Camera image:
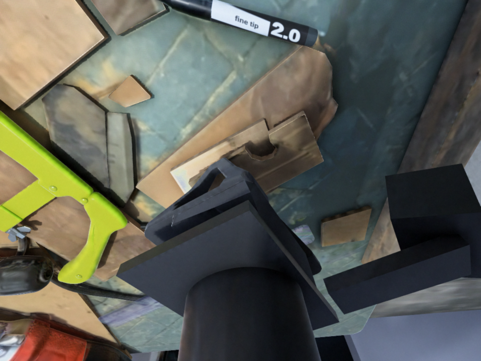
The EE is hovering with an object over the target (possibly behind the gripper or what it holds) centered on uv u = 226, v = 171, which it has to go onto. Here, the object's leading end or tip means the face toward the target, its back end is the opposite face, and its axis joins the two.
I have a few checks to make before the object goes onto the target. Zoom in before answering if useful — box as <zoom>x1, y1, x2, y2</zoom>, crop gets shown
<zoom>90, 0, 370, 280</zoom>
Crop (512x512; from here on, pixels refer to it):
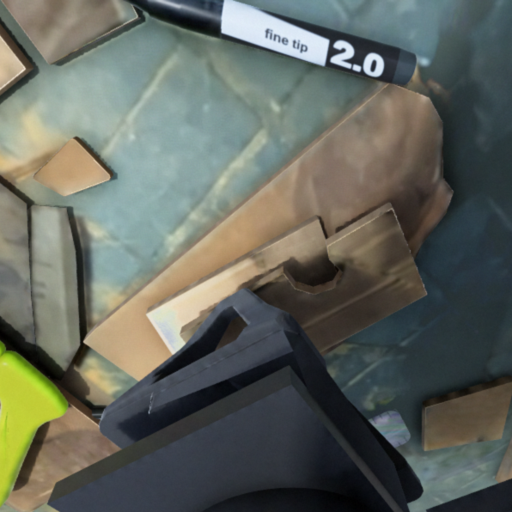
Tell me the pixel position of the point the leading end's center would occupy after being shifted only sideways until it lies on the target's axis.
(250, 332)
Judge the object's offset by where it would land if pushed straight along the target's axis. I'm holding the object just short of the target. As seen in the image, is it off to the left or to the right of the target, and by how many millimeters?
To the right, 24.2 mm
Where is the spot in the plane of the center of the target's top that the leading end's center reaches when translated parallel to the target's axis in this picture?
(296, 290)
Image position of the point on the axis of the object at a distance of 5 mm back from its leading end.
(301, 314)
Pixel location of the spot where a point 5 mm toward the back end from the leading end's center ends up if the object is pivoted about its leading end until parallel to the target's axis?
(301, 314)
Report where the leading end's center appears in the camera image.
(300, 308)
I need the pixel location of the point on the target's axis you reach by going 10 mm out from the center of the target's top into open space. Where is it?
(250, 323)
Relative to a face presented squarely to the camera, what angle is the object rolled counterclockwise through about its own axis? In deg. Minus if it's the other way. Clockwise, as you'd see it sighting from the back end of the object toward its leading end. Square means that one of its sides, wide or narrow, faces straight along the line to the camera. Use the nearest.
17
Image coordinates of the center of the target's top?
(249, 313)
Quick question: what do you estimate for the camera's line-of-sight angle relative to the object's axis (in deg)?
32°
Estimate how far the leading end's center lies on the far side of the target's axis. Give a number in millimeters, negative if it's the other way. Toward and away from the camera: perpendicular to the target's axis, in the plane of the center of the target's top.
-9.6
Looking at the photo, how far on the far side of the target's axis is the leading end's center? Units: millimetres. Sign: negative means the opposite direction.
-9.6
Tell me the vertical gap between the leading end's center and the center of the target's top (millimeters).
17.2 mm
